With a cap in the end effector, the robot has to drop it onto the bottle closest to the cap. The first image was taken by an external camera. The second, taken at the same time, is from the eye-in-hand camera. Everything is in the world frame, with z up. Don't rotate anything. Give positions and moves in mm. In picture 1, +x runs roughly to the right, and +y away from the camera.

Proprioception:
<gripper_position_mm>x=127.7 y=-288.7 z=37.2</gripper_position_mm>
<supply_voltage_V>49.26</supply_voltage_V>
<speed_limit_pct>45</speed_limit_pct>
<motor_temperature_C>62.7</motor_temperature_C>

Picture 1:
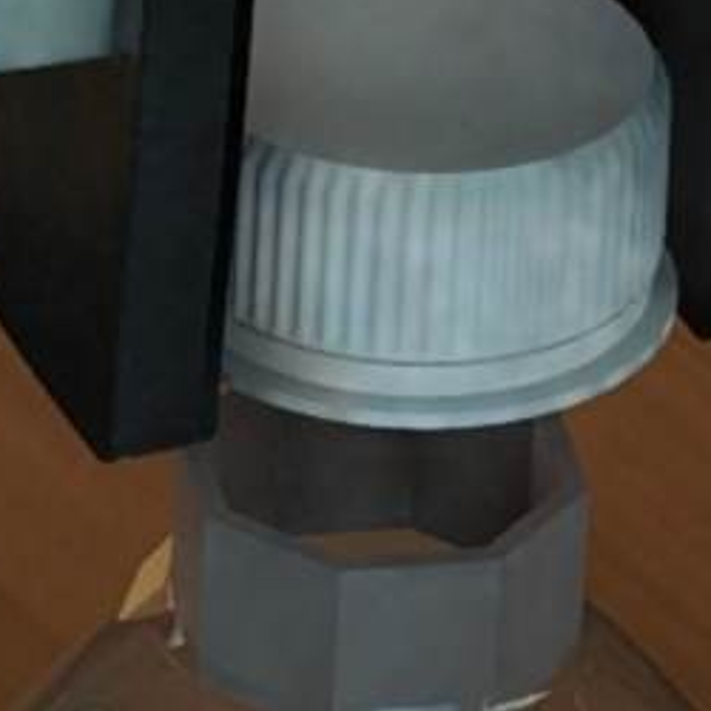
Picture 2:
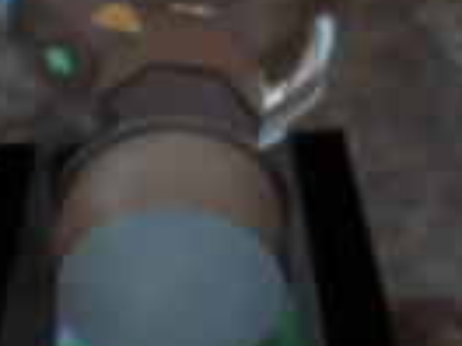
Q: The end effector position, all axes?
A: x=127.7 y=-288.7 z=37.2

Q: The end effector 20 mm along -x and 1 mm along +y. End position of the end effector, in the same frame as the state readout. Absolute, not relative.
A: x=107.7 y=-287.7 z=37.2
